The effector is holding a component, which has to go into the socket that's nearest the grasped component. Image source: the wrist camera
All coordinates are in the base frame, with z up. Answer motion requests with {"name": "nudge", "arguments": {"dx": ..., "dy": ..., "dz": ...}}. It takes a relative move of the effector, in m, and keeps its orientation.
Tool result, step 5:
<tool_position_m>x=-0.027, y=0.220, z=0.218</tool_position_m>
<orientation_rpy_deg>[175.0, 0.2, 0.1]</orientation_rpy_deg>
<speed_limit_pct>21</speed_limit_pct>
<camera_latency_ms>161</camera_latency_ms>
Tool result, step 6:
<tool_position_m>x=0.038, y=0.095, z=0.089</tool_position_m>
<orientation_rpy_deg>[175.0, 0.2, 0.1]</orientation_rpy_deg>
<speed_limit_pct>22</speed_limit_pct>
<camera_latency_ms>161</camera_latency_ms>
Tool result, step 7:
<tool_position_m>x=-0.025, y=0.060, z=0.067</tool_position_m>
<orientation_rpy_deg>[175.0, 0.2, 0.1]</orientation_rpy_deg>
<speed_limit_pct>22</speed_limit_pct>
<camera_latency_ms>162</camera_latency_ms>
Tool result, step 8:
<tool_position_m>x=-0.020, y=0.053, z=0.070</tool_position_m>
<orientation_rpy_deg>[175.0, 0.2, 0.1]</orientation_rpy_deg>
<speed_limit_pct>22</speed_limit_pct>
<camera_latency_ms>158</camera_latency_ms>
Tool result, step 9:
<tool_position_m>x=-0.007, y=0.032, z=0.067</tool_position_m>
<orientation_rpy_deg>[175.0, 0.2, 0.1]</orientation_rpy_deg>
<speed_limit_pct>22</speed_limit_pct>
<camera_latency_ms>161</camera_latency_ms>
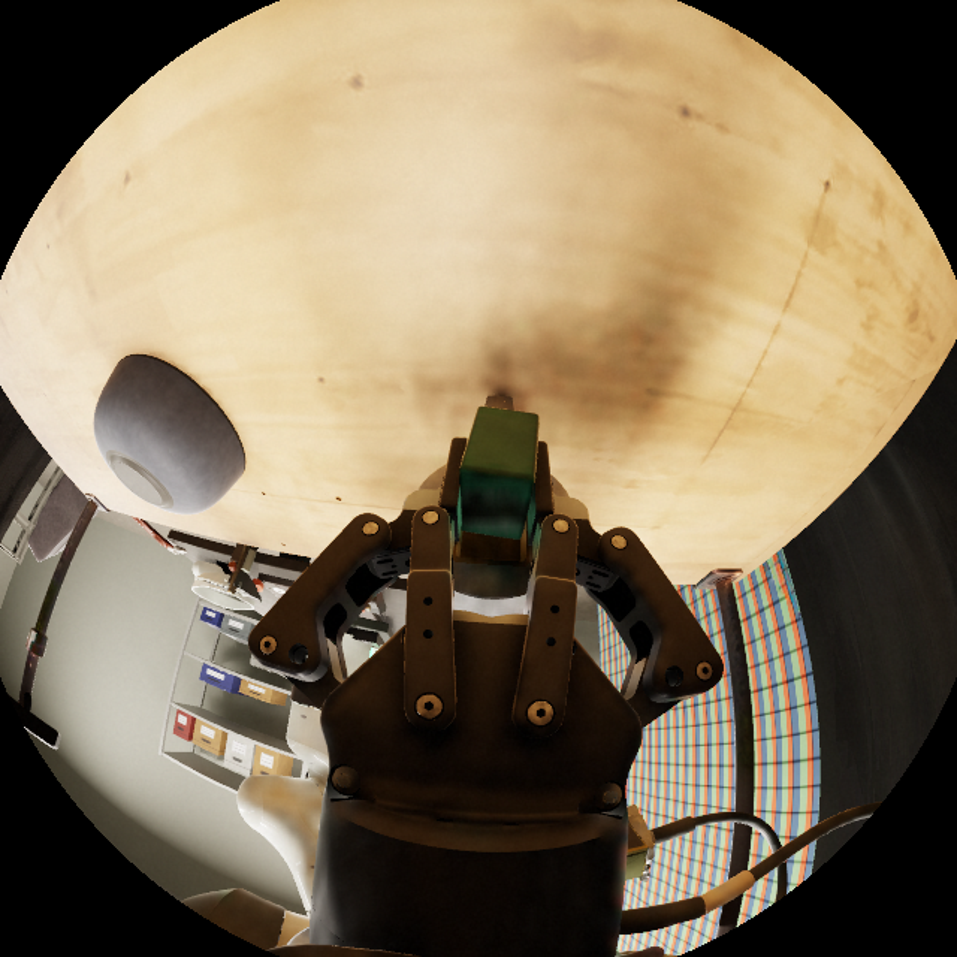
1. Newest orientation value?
[175.0, 0.2, 0.1]
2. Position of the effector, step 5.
x=-0.027, y=0.220, z=0.218
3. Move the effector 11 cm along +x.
{"name": "nudge", "arguments": {"dx": 0.110, "dy": 0.000, "dz": 0.000}}
